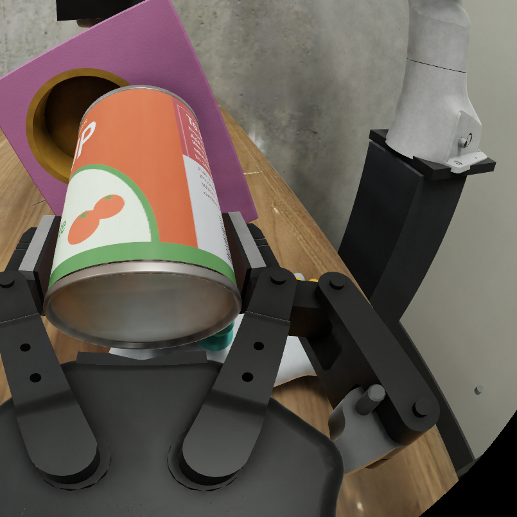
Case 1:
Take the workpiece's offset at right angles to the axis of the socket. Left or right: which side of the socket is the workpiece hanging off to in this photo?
right
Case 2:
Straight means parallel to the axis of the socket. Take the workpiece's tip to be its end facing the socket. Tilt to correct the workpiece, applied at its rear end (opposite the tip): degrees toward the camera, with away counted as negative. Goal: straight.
15.7°
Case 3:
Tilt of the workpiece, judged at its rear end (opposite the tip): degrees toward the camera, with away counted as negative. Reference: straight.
-15.7°
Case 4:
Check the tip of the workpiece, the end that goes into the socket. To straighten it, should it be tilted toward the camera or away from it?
Away from it
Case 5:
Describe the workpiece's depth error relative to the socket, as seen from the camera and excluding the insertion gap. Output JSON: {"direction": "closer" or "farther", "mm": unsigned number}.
{"direction": "closer", "mm": 6.9}
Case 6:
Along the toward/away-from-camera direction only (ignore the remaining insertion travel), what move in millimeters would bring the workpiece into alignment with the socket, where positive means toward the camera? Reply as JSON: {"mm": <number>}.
{"mm": -6.9}
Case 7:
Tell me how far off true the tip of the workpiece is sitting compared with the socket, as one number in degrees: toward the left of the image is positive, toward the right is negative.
3.6°
